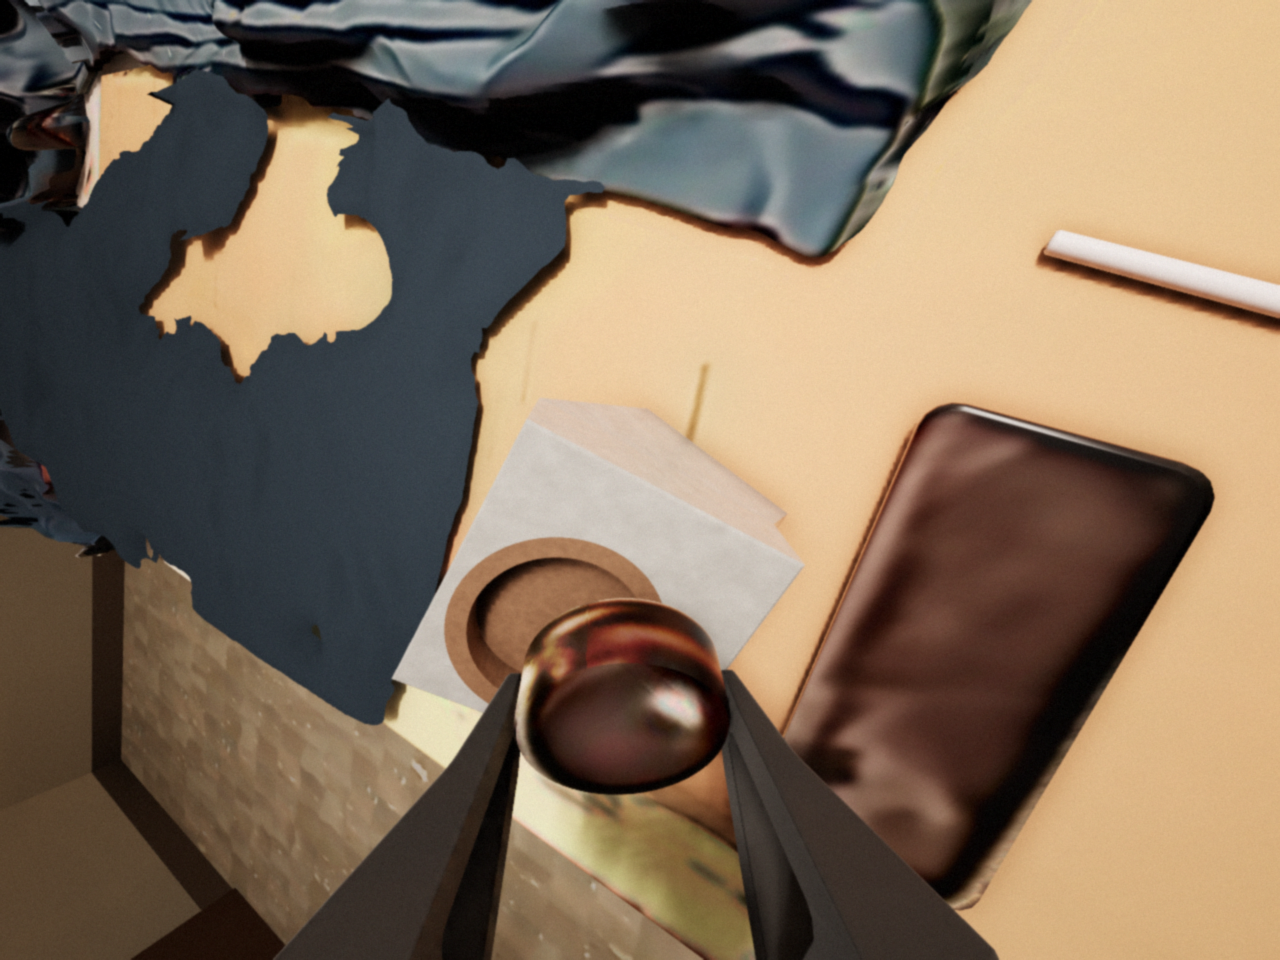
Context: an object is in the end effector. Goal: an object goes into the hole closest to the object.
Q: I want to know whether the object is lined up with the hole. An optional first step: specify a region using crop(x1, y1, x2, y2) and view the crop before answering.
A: crop(390, 340, 840, 790)
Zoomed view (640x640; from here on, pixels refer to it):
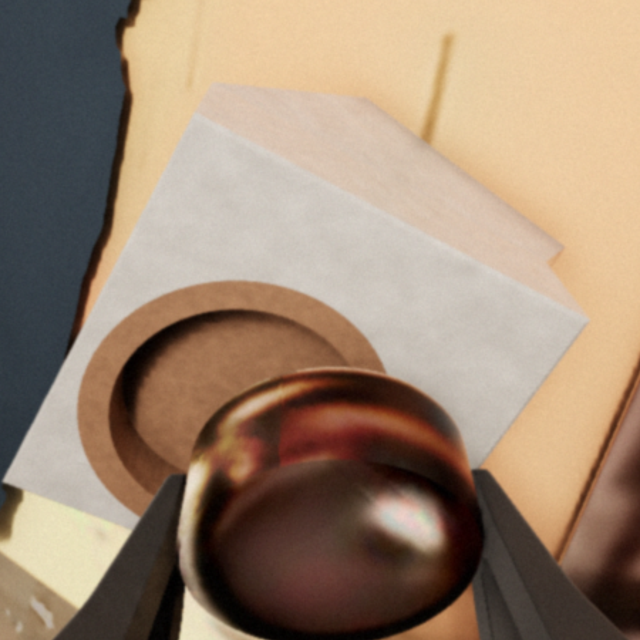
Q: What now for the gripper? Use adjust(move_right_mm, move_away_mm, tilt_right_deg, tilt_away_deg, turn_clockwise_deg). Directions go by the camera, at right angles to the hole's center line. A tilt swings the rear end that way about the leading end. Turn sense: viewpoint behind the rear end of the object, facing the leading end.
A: adjust(-19.1, 1.5, 1, -10, 0)
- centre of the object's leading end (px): (329, 467)
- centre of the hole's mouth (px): (238, 421)
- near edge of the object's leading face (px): (337, 364)
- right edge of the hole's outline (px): (363, 422)
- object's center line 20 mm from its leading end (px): (332, 562)
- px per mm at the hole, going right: 4.7
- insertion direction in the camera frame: [-0.07, -0.34, 0.94]
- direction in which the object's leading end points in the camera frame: [-0.05, -0.50, 0.87]
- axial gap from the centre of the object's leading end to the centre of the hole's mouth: 16.3 mm
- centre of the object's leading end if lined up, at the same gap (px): (231, 474)
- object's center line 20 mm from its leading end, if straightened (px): (334, 548)
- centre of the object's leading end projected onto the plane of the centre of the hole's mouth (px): (326, 416)
